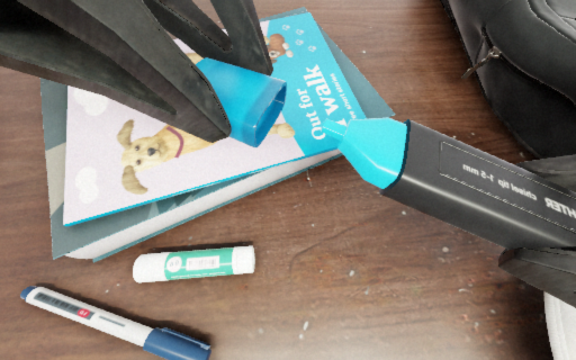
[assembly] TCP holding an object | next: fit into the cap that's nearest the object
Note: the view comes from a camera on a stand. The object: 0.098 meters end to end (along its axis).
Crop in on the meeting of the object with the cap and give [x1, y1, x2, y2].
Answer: [220, 0, 440, 220]
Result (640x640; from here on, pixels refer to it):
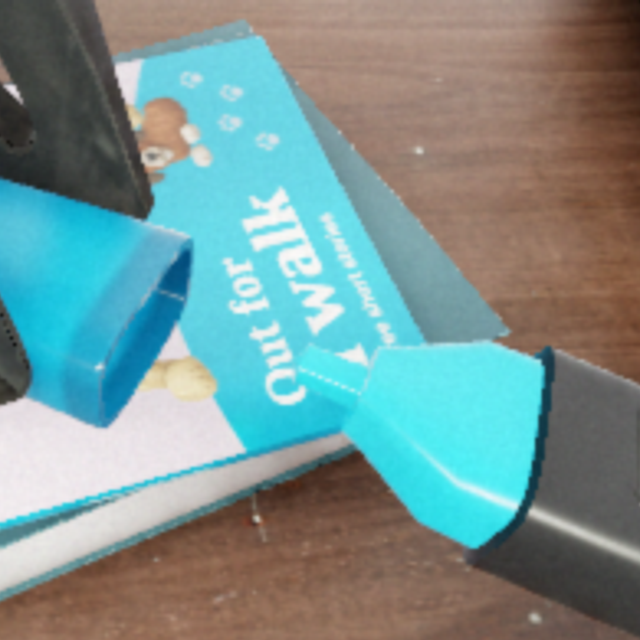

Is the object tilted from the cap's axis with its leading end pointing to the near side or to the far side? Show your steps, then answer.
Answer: If it were straight, the object would be seen about 85° from end-on
It's seen about 90° from end-on
Its back end leans 90 - 85 = 5° to the far side, so its leading end points to the near side
=> near side

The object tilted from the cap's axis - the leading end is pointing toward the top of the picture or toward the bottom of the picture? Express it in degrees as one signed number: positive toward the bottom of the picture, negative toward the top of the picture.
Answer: -3

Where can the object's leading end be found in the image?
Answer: (293, 359)

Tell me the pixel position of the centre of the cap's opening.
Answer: (149, 331)

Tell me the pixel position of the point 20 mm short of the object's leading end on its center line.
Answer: (461, 432)

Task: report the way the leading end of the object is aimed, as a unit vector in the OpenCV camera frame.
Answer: [-0.91, -0.41, 0.03]

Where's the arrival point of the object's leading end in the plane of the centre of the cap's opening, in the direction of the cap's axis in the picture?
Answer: (147, 306)

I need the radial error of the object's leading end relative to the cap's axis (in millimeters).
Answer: 4.4
